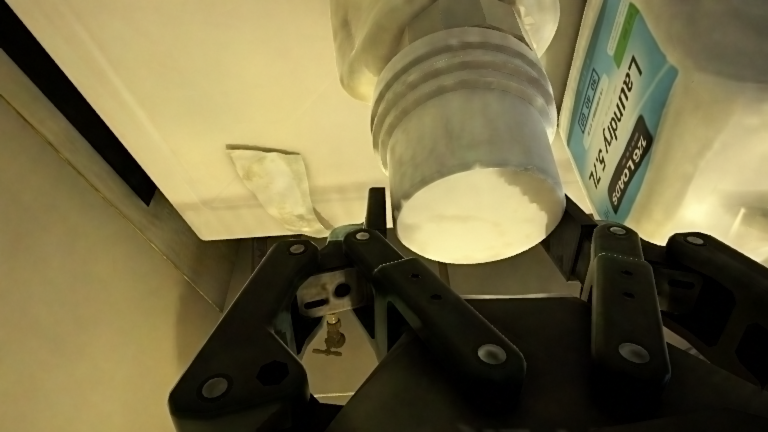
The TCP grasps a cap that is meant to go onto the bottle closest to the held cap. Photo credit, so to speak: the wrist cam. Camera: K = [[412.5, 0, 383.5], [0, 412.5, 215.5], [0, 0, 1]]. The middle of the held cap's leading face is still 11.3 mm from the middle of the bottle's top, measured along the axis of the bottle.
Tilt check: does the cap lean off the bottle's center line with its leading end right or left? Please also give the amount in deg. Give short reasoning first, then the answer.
Leading end at (456, 106)
50 mm back along its center line: (472, 194)
If it were straight, that would be at (473, 194)
The difference has a component of 1.4 px left
At about 2.82 px/mm, that's 1.4 / 2.82 = 0.5 mm
Its rear end leans asin(0.5 / 50) = 1° that way, so its leading end points right
Answer: 1 deg right

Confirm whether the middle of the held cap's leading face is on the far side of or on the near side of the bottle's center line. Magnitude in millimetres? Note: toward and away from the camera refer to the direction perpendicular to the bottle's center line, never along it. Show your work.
Leading end at (456, 106), bottle at (466, 93)
Gap along the axis ≈ 11.3 mm
Pushed straight on, it lands at (453, 90)
Its miss has a component of 6.2 px to the near side
Scale that way ≈ 1.79 px/mm
Offset = 6.2 / 1.79 = 3.5 mm
Answer: 3.5 mm to the near side
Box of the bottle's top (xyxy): [396, 24, 539, 145]
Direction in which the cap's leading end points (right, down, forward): [-0.01, -0.80, 0.60]
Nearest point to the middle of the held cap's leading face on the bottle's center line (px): (470, 109)
